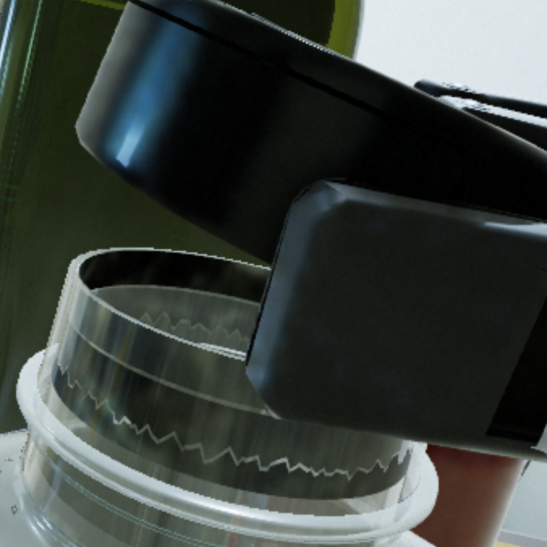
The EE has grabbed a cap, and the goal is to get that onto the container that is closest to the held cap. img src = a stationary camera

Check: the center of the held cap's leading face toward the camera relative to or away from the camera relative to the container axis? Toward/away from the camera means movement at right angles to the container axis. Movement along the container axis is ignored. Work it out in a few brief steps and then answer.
Lower end at [280, 219], container at [253, 301]
Gap along the axis ≈ 11.6 mm
Pushed straight on, it lands at [256, 308]
Its miss has a component of 6.9 px toward the camera
Scale that way ≈ 2.0 px/mm
Offset = 6.9 / 2.0 = 3.4 mm
Answer: Toward

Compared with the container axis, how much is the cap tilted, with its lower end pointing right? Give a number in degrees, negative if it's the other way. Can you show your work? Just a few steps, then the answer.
Lower end at [280, 219]
10 mm back along its center line: [318, 145]
If it were straight, that would be at [302, 139]
The difference has a component of 17.2 px right
At about 8.56 px/mm, that's 17.2 / 8.56 = 2.0 mm
Its back end leans asin(2.0 / 10) = 12° that way, so its lower end points left
Answer: -12

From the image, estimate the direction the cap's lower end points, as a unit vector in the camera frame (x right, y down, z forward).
[-0.40, 0.87, 0.28]

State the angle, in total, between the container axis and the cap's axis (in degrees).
12
